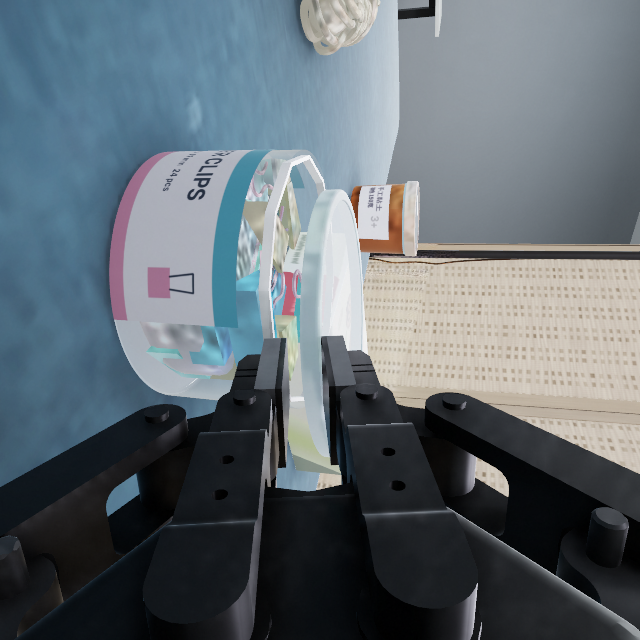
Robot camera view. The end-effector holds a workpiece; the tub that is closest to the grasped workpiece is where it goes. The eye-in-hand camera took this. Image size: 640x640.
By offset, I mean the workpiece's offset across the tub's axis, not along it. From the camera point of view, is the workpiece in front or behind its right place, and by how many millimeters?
Behind, 3.8 mm
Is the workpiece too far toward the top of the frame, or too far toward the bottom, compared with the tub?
Too far toward the bottom
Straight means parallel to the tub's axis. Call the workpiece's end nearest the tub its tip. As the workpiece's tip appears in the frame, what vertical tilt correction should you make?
Tip tilted up
